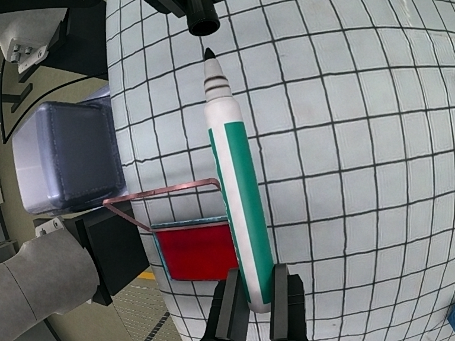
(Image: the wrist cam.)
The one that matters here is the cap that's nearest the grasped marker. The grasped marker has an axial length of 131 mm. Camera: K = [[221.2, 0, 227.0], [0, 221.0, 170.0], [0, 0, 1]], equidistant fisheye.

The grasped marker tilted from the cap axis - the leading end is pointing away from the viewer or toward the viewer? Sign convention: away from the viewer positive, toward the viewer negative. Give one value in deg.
2
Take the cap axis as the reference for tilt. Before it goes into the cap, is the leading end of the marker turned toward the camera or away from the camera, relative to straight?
away
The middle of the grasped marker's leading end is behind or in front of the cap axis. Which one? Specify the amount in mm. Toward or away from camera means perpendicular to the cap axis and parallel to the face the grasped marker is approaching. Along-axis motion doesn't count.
1.1 mm behind
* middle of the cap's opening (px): (204, 28)
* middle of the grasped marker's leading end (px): (207, 48)
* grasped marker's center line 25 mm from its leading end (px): (218, 93)
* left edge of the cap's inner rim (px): (192, 31)
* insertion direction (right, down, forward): [-0.23, -0.97, -0.06]
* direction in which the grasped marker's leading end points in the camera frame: [-0.22, -0.98, -0.02]
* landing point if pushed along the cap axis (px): (203, 30)
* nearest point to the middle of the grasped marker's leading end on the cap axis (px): (209, 46)
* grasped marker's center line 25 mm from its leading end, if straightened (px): (218, 94)
